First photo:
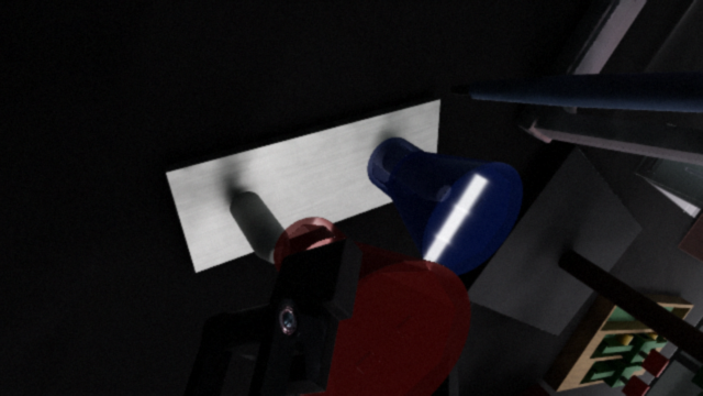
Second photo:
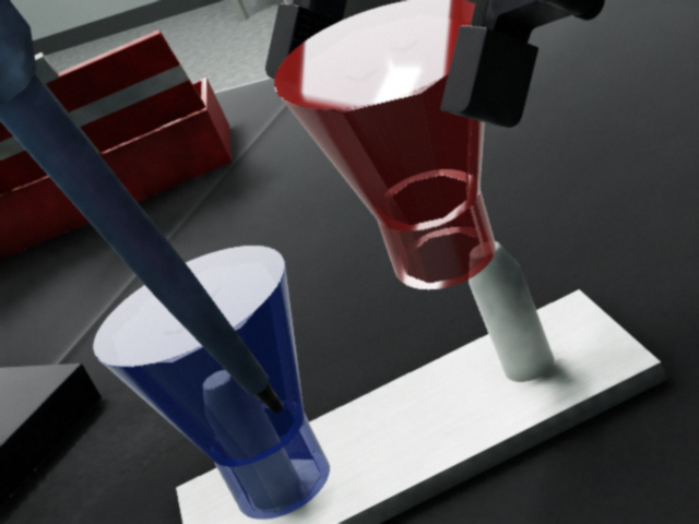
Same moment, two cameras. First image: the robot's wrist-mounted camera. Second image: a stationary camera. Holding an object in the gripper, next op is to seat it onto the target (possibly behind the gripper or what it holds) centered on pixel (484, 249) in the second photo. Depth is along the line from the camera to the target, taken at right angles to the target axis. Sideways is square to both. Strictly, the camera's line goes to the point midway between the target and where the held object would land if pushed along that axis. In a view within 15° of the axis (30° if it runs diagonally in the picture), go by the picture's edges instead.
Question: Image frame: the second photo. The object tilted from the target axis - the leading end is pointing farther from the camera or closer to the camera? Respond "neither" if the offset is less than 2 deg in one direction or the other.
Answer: Farther
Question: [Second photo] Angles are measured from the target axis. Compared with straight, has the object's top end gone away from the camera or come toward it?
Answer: Toward
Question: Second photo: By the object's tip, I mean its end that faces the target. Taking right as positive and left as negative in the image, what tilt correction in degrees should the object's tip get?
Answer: 4.1°
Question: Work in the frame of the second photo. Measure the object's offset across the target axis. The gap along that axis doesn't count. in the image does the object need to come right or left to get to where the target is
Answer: right
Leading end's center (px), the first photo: (308, 250)
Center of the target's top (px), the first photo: (279, 254)
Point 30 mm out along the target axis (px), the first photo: (315, 307)
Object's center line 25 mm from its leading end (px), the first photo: (336, 283)
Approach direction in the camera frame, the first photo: [-0.49, -0.45, 0.74]
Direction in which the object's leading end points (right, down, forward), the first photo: [-0.44, -0.34, 0.83]
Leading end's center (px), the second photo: (444, 257)
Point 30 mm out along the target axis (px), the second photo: (445, 147)
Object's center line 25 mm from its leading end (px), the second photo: (419, 176)
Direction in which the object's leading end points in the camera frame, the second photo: [0.29, 0.79, 0.54]
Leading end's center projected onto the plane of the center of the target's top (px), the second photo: (448, 265)
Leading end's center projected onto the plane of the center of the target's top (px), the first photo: (305, 246)
